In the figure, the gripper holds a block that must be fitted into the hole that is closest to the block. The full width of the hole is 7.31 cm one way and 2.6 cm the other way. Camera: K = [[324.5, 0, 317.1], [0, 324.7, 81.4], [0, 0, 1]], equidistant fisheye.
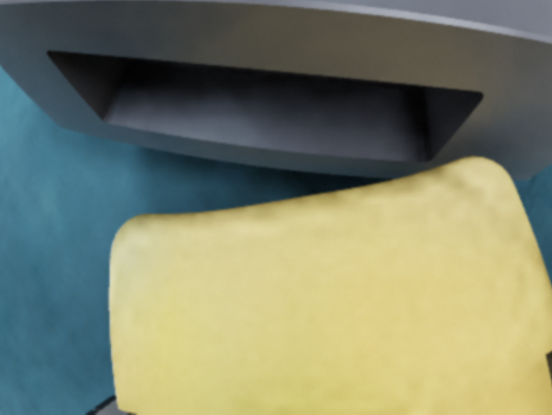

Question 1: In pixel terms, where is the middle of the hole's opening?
[241, 114]

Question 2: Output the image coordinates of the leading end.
[305, 213]

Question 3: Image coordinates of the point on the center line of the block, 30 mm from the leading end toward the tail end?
[332, 366]

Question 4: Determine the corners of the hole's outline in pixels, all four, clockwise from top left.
[43, 49], [487, 92], [429, 162], [104, 122]

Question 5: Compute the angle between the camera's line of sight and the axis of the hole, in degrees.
62 degrees

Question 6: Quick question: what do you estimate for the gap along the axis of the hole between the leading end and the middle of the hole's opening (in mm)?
12 mm

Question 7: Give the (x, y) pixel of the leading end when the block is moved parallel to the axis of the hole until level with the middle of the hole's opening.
[311, 159]

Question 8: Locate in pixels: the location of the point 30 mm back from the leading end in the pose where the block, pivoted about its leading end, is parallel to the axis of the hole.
[289, 364]

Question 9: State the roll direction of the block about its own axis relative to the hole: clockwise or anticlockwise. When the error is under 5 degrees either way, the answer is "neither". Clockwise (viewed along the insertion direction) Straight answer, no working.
anticlockwise

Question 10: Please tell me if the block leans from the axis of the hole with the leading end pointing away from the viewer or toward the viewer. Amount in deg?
away, 7 degrees

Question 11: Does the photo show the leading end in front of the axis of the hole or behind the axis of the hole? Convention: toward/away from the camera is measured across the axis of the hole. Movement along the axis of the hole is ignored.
behind

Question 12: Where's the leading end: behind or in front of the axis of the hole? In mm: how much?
behind, 14 mm

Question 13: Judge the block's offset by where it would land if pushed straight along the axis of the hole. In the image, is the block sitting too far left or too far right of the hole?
Right

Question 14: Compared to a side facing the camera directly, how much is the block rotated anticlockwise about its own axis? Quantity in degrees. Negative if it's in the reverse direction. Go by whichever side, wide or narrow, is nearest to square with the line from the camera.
6

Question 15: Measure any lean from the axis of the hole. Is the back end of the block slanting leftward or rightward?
It slants rightward.

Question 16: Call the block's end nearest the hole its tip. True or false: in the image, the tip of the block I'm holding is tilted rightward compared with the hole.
False
